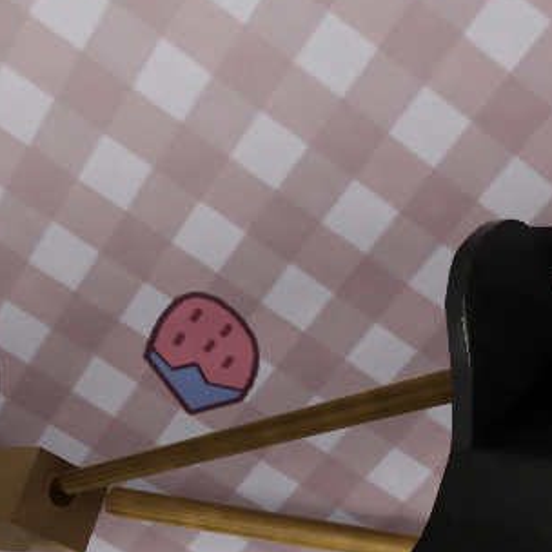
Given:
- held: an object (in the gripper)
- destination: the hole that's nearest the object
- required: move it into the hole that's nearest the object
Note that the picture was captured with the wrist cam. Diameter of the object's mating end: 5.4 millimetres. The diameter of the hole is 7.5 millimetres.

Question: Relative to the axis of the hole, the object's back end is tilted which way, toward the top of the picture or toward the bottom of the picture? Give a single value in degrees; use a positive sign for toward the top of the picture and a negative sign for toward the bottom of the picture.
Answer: +11
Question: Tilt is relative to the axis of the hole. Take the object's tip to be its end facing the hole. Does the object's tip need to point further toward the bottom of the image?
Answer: No
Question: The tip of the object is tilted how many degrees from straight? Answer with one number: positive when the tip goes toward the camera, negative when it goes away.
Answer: +14°
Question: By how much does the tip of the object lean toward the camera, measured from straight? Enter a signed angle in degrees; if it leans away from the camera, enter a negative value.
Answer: 14°
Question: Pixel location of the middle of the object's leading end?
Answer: (65, 484)
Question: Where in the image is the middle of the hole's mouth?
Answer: (62, 491)
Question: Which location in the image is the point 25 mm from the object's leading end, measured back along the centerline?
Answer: (156, 460)
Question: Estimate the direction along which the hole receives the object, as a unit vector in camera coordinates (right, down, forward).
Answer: [-0.79, 0.08, 0.61]
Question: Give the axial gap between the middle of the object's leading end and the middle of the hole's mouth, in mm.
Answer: 2.0 mm
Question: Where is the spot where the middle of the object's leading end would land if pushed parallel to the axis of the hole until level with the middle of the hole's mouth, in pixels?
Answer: (60, 484)
